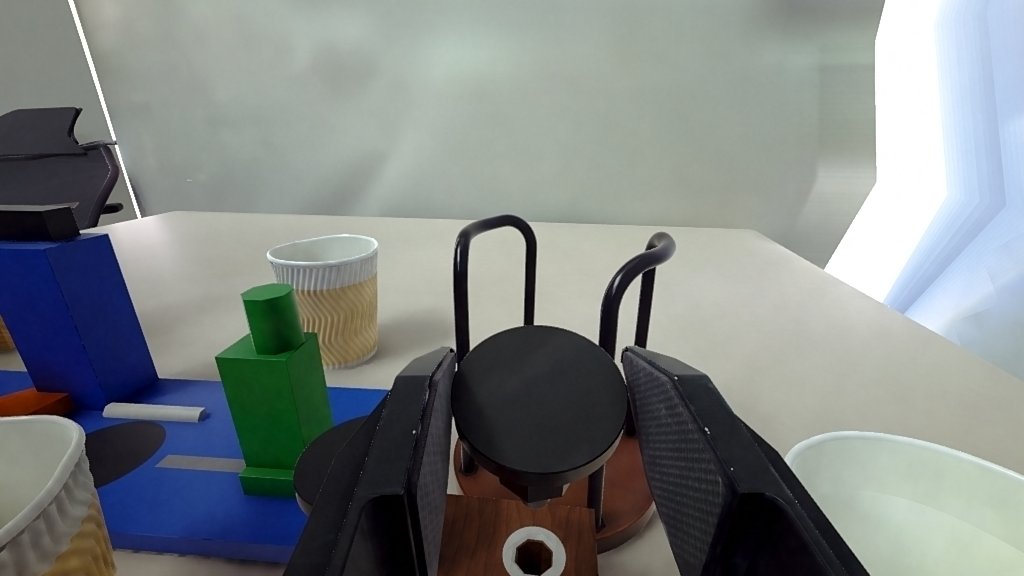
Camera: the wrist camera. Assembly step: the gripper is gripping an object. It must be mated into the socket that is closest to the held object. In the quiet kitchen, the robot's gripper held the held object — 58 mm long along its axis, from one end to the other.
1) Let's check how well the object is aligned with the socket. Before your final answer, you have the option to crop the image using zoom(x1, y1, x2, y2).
zoom(360, 286, 650, 576)
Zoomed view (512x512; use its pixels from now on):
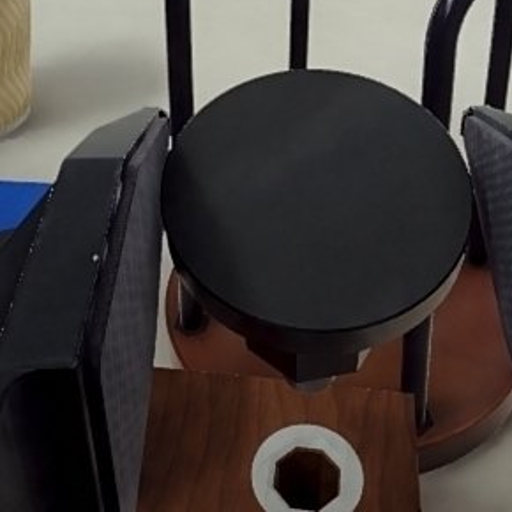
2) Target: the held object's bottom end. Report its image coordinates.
[308, 373]
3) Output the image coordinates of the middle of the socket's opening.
[307, 474]
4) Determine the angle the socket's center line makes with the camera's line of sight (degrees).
37 degrees
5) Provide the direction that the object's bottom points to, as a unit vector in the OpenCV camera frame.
[0.02, 0.76, 0.65]
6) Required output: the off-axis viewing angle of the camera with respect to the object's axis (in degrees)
23 degrees
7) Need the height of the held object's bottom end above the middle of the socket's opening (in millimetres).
17.4 mm
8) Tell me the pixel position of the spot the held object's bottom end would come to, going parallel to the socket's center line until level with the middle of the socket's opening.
[306, 443]
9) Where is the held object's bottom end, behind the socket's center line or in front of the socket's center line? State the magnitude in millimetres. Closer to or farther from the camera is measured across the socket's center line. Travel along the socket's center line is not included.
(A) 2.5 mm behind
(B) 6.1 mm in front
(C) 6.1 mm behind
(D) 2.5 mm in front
C
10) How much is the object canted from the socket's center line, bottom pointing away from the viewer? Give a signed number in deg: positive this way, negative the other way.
20
